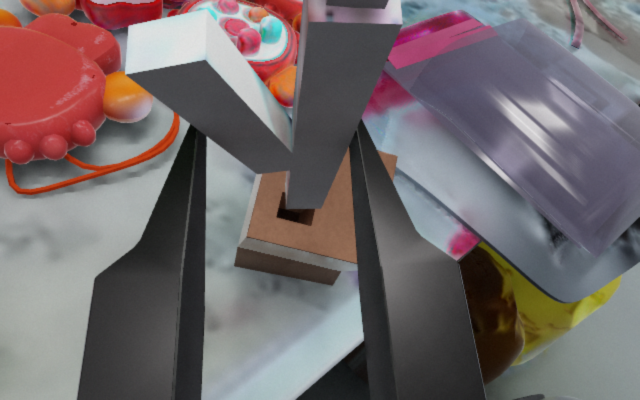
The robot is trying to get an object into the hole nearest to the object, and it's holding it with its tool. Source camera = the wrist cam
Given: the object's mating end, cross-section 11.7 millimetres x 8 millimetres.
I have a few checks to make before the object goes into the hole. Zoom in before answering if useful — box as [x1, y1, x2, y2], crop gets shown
[210, 110, 360, 260]
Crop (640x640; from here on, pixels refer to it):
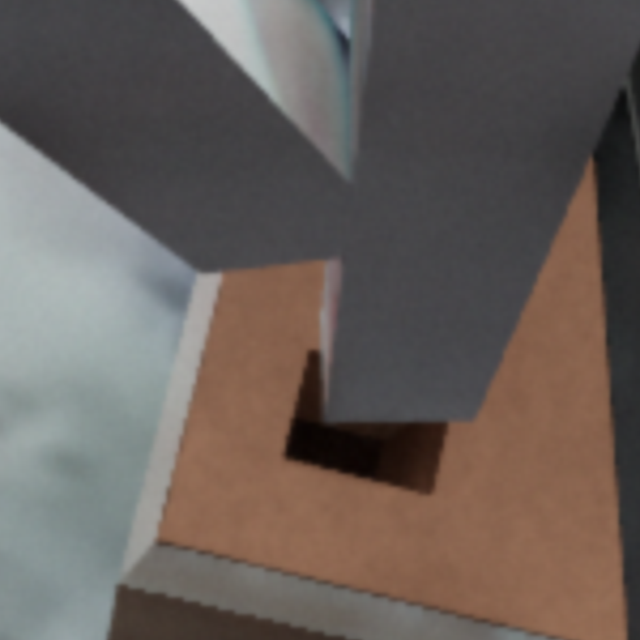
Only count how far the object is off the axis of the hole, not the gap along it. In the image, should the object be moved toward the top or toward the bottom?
Top
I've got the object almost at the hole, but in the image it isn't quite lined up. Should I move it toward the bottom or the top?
top
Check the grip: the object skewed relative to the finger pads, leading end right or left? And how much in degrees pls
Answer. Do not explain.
2 degrees left
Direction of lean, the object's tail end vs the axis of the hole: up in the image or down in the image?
Up
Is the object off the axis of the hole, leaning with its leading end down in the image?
Yes
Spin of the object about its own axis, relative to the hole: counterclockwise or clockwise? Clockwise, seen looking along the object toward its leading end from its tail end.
Counterclockwise
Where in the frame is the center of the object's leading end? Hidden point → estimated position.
(397, 369)
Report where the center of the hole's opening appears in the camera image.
(370, 422)
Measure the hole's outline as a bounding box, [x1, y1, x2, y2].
[282, 348, 456, 495]
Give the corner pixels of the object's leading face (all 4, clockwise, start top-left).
(321, 316), (470, 316), (474, 421), (323, 423)
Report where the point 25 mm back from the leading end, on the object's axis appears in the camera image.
(432, 262)
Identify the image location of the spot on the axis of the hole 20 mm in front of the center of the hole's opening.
(418, 384)
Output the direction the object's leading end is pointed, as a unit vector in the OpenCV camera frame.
[-0.12, 0.25, 0.96]
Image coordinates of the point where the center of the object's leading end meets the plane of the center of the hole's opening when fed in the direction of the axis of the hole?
(325, 433)
